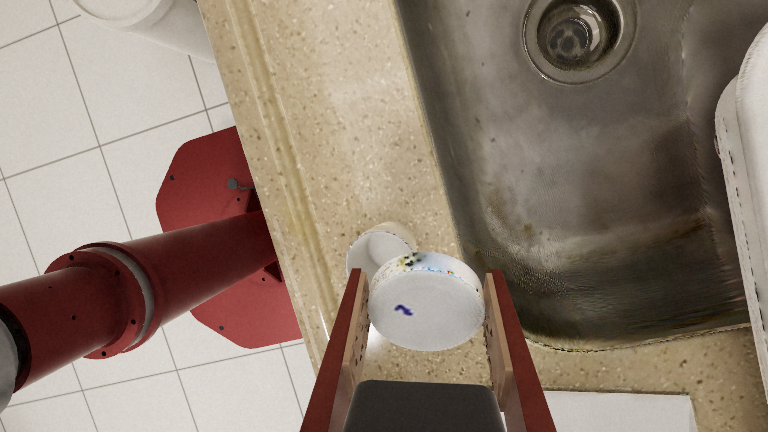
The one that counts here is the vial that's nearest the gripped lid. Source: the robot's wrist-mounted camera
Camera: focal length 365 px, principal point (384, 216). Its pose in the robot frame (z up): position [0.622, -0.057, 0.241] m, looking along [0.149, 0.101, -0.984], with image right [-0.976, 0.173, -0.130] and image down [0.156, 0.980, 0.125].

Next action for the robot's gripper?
Swing the gripped lid's tail end 8° left and 24° toward the camera, pivoting on its leading end. Shift the gripped lid 23 mm left and 10 mm away from the camera. Then guide it straight on.

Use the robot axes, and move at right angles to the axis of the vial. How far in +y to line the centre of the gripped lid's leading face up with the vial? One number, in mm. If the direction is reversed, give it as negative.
-1

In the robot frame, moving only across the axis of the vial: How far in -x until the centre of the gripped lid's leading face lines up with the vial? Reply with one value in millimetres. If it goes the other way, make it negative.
-25

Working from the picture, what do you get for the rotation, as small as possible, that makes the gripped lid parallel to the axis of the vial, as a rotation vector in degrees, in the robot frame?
[25, -3, 0]

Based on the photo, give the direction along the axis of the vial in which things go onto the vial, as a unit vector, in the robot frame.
[0.00, 0.00, -1.00]
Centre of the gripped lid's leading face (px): (425, 294)
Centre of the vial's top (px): (380, 265)
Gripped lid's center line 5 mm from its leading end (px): (425, 304)
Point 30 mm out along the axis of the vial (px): (371, 282)
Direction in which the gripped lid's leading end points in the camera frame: [0.09, -0.54, 0.84]
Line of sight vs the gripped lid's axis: 45°
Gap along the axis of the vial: 53 mm
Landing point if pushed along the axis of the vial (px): (427, 260)
